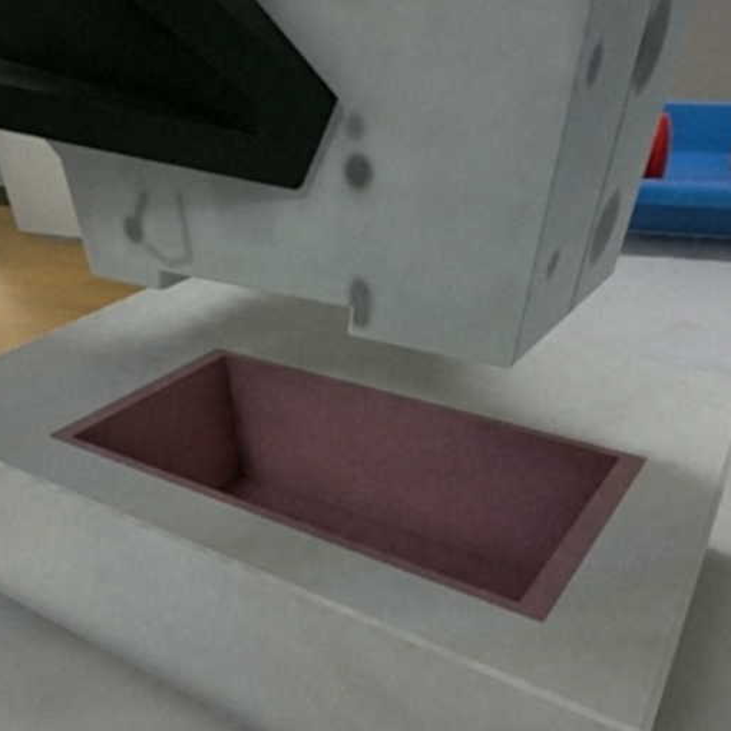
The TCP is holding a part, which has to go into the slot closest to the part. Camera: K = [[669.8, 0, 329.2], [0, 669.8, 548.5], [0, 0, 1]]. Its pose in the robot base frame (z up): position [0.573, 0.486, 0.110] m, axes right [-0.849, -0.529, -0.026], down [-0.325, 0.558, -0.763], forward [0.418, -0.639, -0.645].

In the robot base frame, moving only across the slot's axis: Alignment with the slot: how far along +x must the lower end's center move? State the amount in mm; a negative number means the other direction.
-3.6
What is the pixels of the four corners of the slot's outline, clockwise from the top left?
(71, 437), (217, 352), (619, 456), (538, 610)
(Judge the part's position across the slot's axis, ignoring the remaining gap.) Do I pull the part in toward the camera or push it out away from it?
Pull it in toward the camera, 8.9 mm.
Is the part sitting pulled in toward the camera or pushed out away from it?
Pushed out away from the camera, 8.9 mm.
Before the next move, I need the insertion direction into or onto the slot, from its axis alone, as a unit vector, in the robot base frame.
[0.00, 0.00, -1.00]
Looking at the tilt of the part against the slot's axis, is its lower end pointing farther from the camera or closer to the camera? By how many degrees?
1 degree farther
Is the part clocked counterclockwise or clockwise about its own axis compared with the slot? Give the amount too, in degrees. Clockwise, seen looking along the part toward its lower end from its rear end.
0 degrees
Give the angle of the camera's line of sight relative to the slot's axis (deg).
58
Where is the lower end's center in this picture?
(339, 278)
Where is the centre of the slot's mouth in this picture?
(333, 446)
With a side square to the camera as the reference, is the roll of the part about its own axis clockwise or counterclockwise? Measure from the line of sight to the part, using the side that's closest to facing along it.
clockwise
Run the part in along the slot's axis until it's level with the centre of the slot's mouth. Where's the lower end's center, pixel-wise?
(341, 418)
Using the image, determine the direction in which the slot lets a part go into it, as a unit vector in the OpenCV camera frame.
[0.03, 0.76, 0.65]
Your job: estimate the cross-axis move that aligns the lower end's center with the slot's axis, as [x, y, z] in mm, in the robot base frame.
[-3.6, 8.3, 0.0]
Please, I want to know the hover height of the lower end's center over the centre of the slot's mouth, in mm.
22.9
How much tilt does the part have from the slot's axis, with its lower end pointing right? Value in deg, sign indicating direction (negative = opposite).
+1
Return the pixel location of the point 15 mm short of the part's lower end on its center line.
(334, 162)
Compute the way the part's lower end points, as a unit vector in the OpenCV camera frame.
[0.05, 0.75, 0.66]
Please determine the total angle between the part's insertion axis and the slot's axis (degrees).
2
